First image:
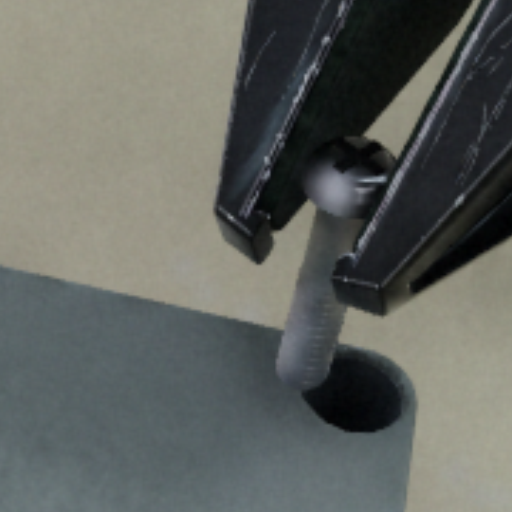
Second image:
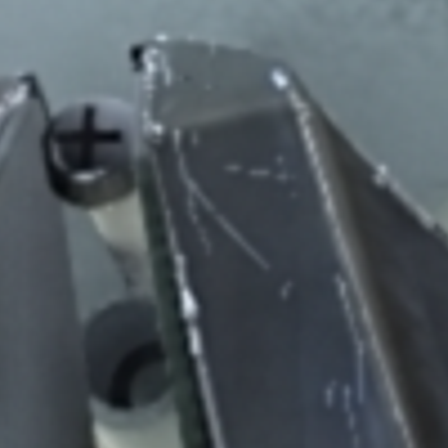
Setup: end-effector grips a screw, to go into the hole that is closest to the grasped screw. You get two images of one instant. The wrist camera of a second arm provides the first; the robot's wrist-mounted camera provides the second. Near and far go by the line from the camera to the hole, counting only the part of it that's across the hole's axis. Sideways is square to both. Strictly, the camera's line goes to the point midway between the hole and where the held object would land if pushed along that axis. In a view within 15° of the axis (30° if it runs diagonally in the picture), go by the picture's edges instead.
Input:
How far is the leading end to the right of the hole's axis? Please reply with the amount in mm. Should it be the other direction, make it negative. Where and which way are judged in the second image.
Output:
3.1

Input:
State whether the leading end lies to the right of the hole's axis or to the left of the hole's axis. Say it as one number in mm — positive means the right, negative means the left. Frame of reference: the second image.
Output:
3.1

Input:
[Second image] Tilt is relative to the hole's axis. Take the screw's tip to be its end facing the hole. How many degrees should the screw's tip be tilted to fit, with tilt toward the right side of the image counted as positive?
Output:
4°

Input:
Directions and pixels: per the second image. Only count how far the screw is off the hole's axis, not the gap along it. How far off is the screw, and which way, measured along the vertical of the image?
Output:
4.0 mm toward the top

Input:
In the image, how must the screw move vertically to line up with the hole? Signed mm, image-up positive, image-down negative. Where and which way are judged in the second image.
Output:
-4.0 mm

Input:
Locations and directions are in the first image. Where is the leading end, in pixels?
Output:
(300, 375)

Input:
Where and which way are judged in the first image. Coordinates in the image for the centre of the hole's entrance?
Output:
(353, 390)

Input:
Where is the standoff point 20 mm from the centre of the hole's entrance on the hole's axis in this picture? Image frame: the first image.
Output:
(420, 224)

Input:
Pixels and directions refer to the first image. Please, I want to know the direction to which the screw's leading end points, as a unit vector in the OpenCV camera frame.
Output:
[0.02, 0.65, 0.76]

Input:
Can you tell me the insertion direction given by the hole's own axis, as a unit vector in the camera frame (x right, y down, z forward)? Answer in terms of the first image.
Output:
[-0.03, 0.62, 0.79]

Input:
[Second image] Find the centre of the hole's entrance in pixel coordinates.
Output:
(128, 351)

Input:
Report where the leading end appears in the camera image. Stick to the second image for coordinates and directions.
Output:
(158, 281)

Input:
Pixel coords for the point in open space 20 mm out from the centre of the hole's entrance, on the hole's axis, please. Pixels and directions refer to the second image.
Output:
(48, 248)

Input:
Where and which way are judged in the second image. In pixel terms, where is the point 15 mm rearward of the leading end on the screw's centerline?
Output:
(117, 196)

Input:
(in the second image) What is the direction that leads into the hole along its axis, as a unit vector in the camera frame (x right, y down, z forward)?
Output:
[0.33, 0.53, 0.78]

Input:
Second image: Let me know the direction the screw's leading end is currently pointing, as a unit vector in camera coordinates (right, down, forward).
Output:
[0.27, 0.54, 0.79]

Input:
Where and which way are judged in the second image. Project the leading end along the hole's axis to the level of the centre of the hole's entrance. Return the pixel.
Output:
(166, 293)

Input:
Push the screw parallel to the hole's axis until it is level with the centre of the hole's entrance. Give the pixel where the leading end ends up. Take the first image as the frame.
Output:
(293, 394)

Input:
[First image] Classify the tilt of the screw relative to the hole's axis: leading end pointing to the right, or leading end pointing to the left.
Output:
Right

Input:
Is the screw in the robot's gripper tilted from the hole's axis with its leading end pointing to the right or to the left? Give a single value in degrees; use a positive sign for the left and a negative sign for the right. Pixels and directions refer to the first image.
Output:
-3

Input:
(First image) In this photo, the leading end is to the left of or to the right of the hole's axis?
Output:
Left
